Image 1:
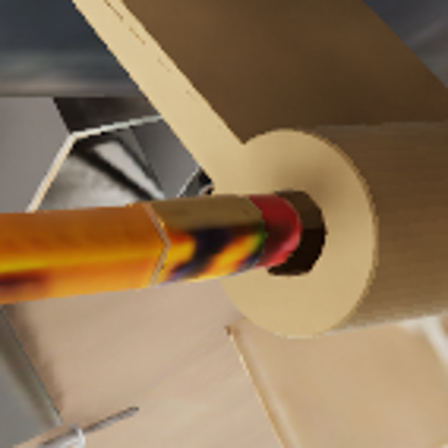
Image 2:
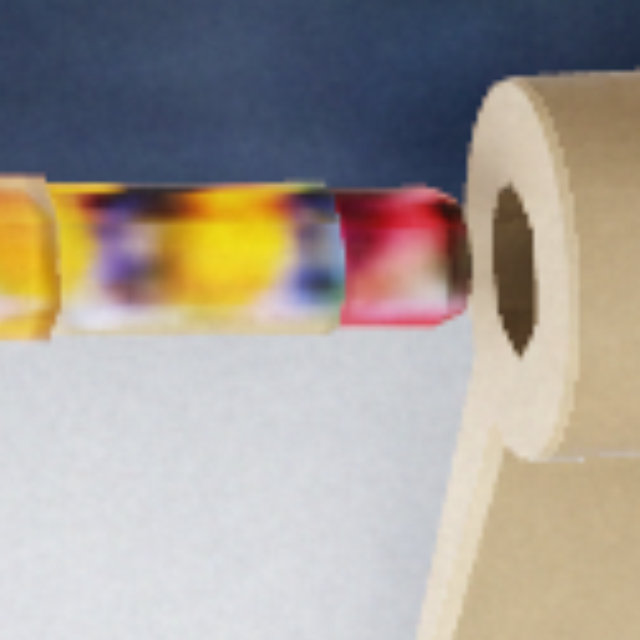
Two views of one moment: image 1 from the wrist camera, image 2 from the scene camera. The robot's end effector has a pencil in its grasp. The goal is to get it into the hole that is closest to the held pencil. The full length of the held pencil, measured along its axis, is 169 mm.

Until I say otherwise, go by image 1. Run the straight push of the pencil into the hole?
No. Tilt the pencil's back end 4° farther from the camera, pivoting on its leading end. Shift the pencil 0.8 mm farther from the camera. Then push it straight in.
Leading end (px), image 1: (275, 230)
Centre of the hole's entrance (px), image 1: (287, 233)
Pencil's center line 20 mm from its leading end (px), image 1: (154, 241)
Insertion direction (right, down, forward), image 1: [0.71, 0.01, 0.71]
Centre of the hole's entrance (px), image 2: (514, 270)
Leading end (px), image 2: (460, 259)
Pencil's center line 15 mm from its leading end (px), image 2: (187, 255)
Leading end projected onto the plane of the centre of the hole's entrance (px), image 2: (511, 256)
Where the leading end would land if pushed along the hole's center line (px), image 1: (293, 228)
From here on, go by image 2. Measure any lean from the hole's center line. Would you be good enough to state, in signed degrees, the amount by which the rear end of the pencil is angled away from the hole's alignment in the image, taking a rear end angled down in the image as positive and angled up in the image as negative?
-4°
